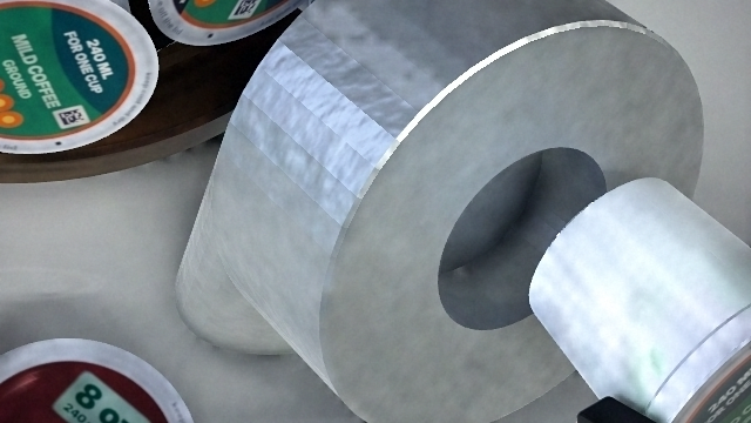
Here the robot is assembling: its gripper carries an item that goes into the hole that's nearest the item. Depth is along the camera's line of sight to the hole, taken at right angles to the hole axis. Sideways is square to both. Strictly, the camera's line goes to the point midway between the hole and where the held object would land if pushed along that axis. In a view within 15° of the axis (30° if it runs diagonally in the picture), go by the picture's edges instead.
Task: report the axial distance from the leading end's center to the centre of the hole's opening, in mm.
8.5

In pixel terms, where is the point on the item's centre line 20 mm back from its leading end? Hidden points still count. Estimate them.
(664, 312)

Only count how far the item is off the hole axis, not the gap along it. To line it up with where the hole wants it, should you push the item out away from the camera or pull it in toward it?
Pull in

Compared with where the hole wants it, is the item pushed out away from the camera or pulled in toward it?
Pushed out

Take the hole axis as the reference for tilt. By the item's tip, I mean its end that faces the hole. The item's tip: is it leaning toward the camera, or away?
toward

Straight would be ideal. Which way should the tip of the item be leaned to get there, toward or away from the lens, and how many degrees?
Away from the lens, 9°

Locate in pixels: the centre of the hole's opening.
(524, 240)

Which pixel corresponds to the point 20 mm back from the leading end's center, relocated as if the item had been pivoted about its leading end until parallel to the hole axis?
(665, 299)

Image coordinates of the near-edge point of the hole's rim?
(472, 199)

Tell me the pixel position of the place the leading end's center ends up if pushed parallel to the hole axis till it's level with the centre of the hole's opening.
(568, 221)
